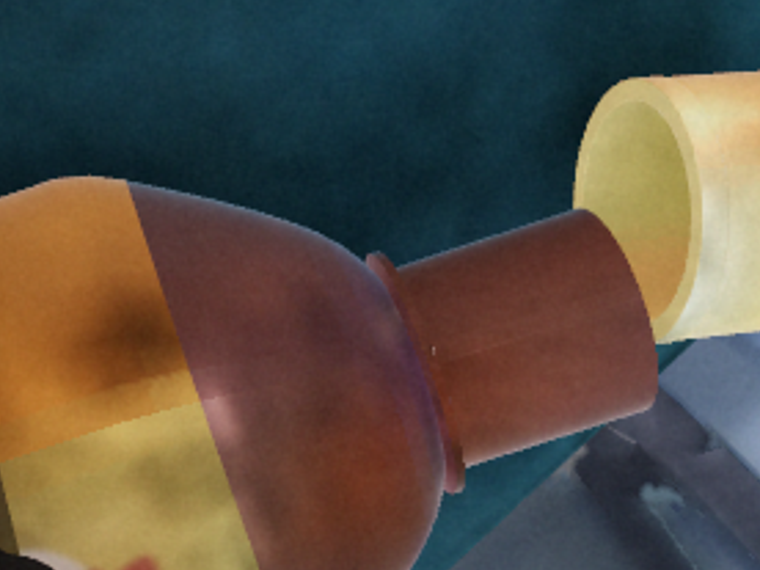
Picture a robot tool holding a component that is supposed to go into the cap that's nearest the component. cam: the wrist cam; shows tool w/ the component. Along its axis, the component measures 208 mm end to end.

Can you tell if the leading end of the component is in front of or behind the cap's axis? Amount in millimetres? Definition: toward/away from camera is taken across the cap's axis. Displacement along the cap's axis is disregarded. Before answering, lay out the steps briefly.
Leading end at (610, 309), cap at (632, 213)
Gap along the axis ≈ 4.0 mm
Pushed straight in, it lands at (643, 306)
Its miss has a component of 4.9 px toward the viewer
Scale that way ≈ 4.11 px/mm
Offset = 4.9 / 4.11 = 1.2 mm
Answer: 1.2 mm in front
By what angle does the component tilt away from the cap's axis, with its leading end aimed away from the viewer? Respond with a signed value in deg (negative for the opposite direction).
-8
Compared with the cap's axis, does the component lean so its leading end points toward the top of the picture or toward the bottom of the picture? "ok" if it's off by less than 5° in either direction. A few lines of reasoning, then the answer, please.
Leading end at (610, 309)
50 mm back along its center line: (205, 444)
If it were straight, that would be at (191, 350)
The difference has a component of 99.1 px toward the bottom of the picture
At about 8.57 px/mm, that's 99.1 / 8.57 = 11.6 mm
Its tail end leans asin(11.6 / 50) = 13° that way, so its leading end points toward the top of the picture
Answer: Up
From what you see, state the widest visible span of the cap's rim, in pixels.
223
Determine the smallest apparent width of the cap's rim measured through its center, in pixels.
106
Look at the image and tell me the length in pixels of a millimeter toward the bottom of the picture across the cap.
8.5
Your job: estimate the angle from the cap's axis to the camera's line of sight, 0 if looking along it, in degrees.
63
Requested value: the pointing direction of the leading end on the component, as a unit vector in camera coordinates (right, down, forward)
[0.95, -0.32, -0.05]
